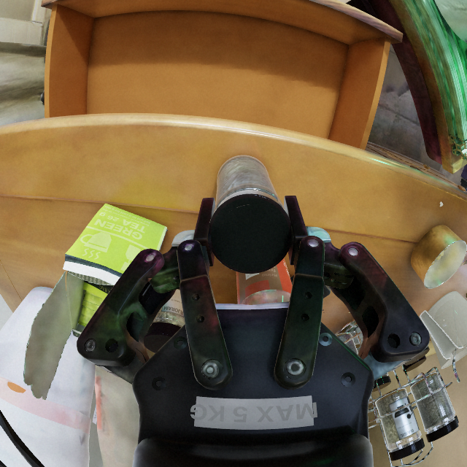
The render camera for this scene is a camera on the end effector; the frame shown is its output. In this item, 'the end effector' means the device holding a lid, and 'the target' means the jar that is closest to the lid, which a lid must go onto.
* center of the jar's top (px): (250, 222)
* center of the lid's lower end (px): (250, 228)
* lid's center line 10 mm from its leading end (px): (250, 234)
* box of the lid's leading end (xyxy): [211, 189, 289, 264]
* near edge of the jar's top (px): (244, 189)
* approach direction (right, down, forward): [-0.03, -0.56, 0.83]
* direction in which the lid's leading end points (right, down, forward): [0.07, -0.33, 0.94]
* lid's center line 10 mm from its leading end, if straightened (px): (251, 239)
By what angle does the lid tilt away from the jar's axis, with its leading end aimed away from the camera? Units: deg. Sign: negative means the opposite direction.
16
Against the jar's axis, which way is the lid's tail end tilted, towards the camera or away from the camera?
towards
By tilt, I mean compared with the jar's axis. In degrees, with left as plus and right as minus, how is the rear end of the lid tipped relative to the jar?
+3°
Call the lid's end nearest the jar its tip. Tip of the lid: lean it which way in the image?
Left
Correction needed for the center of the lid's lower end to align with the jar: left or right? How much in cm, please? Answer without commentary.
right, 0.05 cm
